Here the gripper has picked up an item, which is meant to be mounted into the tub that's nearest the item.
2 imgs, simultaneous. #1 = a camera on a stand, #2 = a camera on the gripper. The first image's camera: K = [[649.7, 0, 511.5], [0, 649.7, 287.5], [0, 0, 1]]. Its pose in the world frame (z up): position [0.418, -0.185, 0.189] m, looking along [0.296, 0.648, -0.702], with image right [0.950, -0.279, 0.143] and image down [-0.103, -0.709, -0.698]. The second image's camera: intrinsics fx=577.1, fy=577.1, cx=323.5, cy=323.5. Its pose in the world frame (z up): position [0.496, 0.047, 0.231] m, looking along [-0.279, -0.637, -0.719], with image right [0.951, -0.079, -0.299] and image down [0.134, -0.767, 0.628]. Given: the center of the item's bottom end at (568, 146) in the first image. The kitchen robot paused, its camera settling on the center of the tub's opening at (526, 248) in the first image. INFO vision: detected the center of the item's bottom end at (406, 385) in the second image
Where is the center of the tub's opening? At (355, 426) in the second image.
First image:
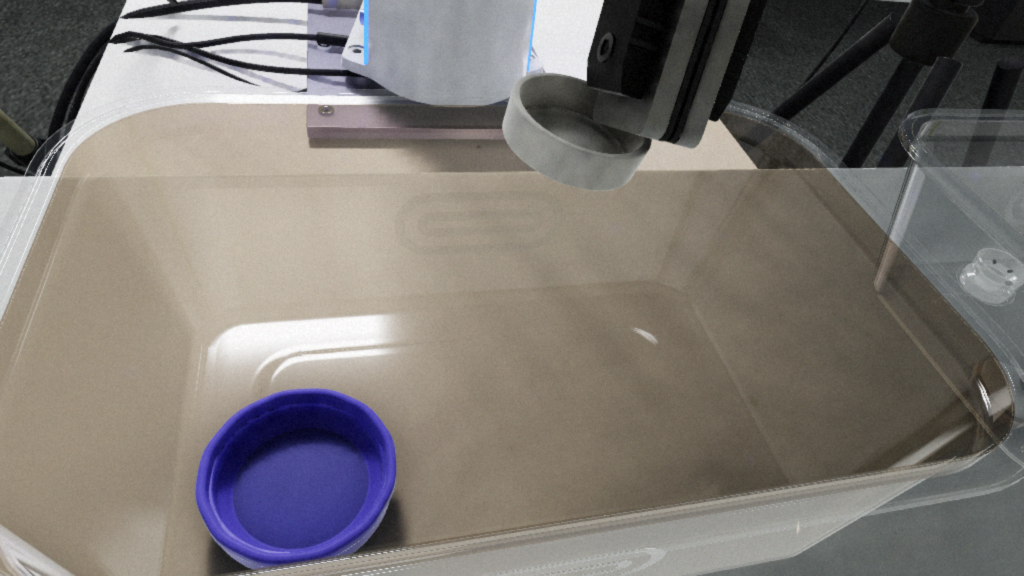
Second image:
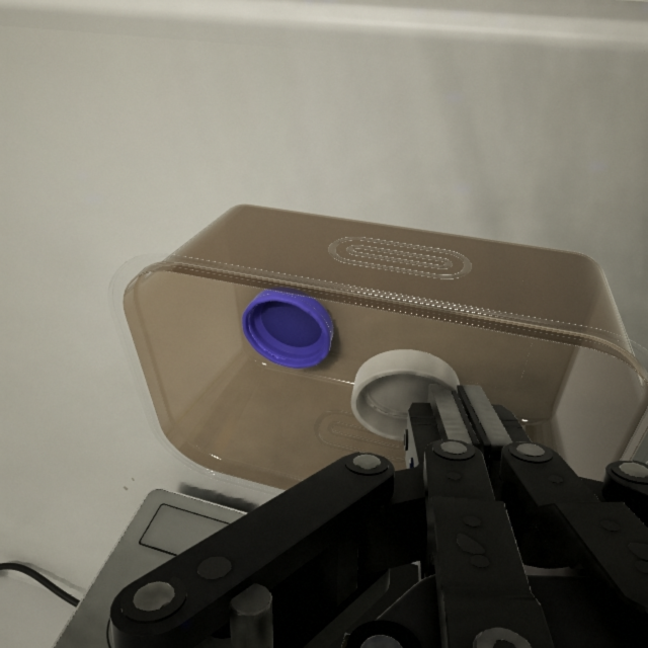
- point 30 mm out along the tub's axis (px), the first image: (557, 103)
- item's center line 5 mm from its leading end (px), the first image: (577, 127)
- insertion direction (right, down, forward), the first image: [-0.14, 0.70, 0.70]
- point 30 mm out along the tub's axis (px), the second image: (329, 502)
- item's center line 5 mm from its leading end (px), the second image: (405, 398)
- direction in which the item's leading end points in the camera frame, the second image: [0.14, -0.67, 0.73]
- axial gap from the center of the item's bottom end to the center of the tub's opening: 3.3 mm
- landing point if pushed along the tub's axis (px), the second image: (408, 377)
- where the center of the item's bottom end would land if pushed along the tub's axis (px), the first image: (565, 159)
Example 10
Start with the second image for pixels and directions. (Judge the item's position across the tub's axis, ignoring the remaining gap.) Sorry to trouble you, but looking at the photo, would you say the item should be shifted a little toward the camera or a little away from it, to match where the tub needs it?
away
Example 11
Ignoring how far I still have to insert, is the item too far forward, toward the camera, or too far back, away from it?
It's too far forward.
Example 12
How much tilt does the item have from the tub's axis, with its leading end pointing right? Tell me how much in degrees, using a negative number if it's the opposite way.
-10
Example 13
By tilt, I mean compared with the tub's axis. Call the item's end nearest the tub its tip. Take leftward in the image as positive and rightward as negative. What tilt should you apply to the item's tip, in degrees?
-10°
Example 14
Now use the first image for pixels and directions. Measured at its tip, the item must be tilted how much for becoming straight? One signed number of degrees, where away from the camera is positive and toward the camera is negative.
+2°
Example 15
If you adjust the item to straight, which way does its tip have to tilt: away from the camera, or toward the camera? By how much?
Away from the camera, 2 degrees
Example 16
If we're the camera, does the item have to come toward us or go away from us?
toward us
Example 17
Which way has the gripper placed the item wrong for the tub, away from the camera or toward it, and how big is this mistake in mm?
Away from the camera, 32.0 mm.
